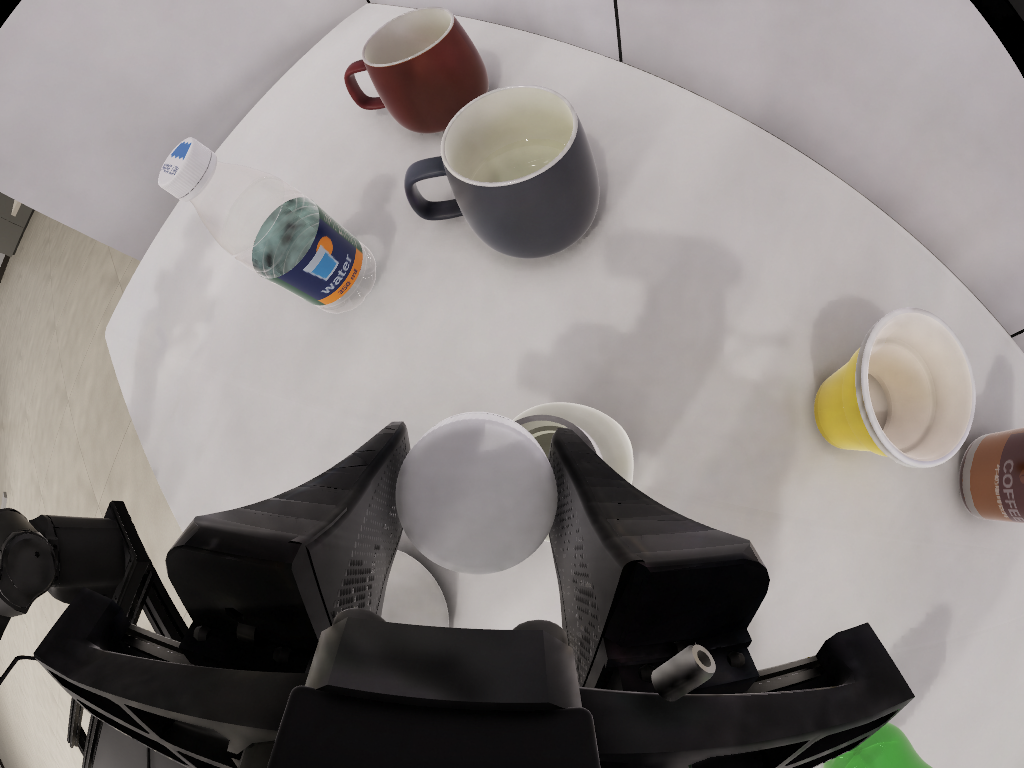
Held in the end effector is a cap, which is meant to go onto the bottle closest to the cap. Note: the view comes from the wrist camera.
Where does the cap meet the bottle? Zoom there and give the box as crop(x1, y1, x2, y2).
crop(330, 320, 720, 710)
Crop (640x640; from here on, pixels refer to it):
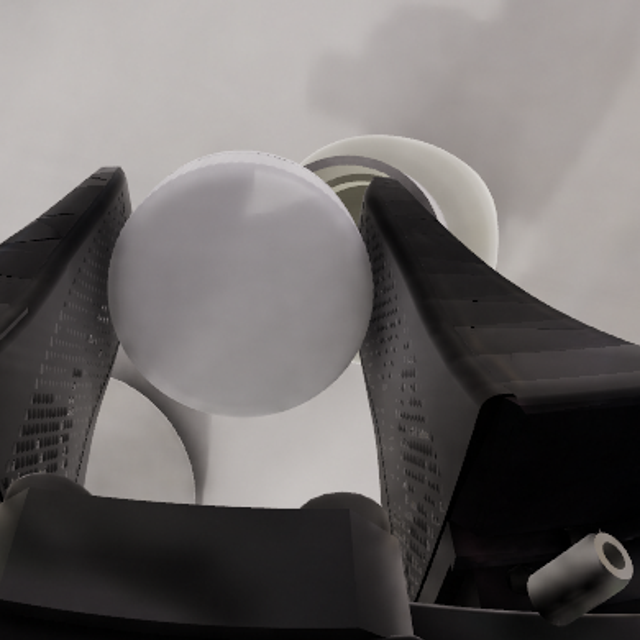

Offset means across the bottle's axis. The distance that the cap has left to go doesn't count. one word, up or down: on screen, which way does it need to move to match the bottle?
up

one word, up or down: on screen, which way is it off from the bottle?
down

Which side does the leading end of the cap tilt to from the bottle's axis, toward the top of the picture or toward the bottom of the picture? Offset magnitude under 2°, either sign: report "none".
Up
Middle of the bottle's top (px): x=345, y=252
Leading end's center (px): x=243, y=269
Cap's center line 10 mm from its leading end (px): x=241, y=284
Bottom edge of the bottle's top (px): x=345, y=350
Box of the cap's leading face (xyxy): [125, 150, 361, 379]
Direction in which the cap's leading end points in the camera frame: [-0.05, -0.01, 1.00]
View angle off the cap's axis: 14°

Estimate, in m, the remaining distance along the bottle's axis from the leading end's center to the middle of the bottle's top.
Hard to tell from nearly end-on: about 0.007 to 0.020 m. A side view would help.
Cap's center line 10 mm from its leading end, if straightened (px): x=221, y=270
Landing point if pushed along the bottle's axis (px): x=259, y=267
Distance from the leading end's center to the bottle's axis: 0.015 m
